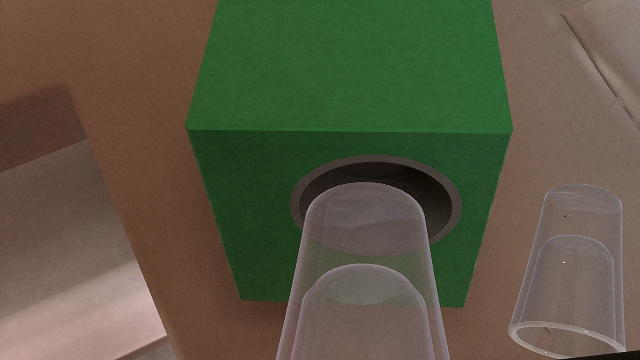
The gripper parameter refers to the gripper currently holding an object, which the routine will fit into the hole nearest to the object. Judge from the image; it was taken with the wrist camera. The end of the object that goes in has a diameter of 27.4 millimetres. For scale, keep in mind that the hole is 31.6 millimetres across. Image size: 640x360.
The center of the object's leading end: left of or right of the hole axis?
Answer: Left

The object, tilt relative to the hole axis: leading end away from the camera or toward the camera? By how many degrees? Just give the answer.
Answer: 4° away
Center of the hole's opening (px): [374, 210]
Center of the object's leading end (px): [364, 219]
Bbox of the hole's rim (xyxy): [299, 161, 452, 251]
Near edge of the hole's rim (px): [376, 161]
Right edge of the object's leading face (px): [424, 220]
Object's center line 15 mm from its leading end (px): [363, 280]
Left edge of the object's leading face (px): [305, 218]
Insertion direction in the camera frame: [0.06, -0.78, 0.62]
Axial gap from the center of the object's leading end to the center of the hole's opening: 2 mm
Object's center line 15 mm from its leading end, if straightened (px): [363, 283]
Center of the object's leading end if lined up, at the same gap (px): [374, 219]
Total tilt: 4°
